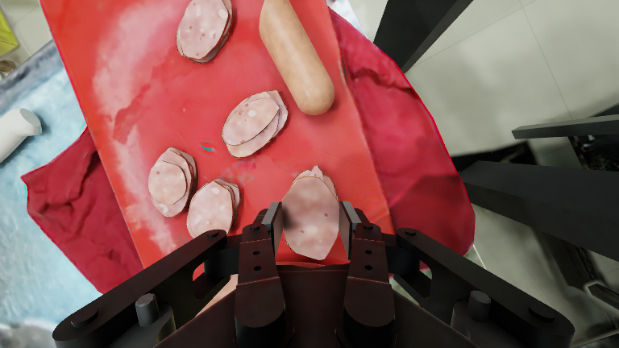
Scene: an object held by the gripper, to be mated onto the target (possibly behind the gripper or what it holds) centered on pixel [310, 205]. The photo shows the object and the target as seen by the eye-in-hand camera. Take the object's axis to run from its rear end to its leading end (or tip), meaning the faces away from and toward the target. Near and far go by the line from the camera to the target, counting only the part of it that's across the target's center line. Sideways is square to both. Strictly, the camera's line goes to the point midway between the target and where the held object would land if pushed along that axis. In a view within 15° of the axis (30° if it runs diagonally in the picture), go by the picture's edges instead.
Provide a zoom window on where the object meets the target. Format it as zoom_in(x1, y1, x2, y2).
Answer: zoom_in(210, 120, 380, 290)
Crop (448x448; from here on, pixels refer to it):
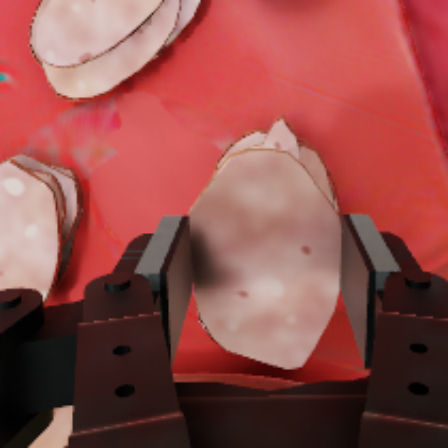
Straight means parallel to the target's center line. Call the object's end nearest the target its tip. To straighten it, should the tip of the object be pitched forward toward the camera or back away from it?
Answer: The tip should be pitched back away from the camera.
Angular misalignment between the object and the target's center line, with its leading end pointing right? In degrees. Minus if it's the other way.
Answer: -10
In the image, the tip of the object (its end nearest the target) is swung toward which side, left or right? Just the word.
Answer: left
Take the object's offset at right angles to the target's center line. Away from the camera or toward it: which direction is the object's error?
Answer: Toward the camera.
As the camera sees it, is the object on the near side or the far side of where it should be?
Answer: the near side
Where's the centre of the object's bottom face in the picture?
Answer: [264, 261]
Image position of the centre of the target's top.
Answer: [265, 225]
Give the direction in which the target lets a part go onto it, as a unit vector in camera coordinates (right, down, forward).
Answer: [0.12, -0.11, 0.99]
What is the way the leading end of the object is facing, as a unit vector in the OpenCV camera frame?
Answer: [-0.01, -0.27, 0.96]
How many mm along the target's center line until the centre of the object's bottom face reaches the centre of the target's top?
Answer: Hard to tell at this size: roughly 34 to 55 mm. A closer look would settle it.
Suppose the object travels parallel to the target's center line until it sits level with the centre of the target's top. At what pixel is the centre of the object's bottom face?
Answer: [278, 223]
